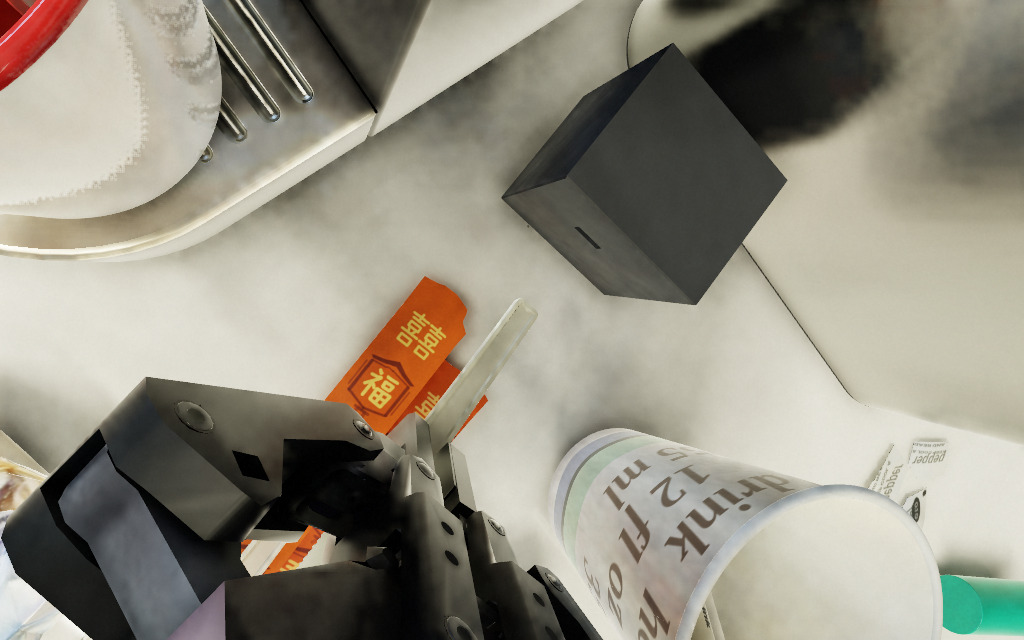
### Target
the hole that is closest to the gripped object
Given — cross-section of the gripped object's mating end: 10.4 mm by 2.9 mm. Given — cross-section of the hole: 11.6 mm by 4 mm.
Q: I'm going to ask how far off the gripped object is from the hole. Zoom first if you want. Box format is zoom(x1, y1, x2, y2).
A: zoom(460, 190, 680, 410)
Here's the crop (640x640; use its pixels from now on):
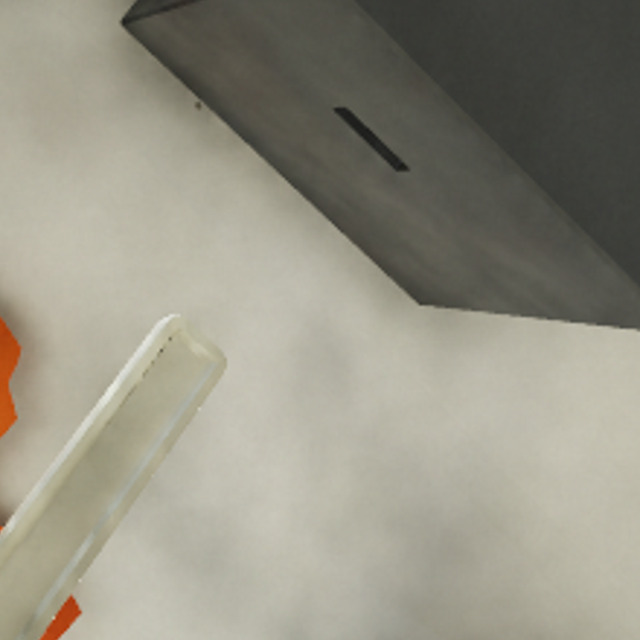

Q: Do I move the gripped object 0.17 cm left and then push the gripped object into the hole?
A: Not yet. That move goes the wrong way. Tilt the gripped object's back end 11 degrees to the far side, pivoting on its leading end. Shift the gripped object 0.17 cm right. Then slide it straight in.

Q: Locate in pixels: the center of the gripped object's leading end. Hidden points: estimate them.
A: (199, 336)

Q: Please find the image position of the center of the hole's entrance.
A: (371, 139)

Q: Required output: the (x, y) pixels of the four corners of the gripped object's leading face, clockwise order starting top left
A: (165, 311), (176, 308), (233, 361), (222, 363)

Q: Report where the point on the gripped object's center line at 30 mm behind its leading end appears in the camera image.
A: (51, 539)

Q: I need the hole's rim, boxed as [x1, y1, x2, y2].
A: [331, 106, 411, 171]

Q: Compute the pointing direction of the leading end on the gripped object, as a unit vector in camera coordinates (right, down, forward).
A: [0.56, -0.77, 0.32]

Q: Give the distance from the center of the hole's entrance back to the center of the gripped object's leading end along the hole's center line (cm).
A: 3.19 cm

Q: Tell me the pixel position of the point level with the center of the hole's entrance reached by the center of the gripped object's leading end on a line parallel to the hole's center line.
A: (360, 129)
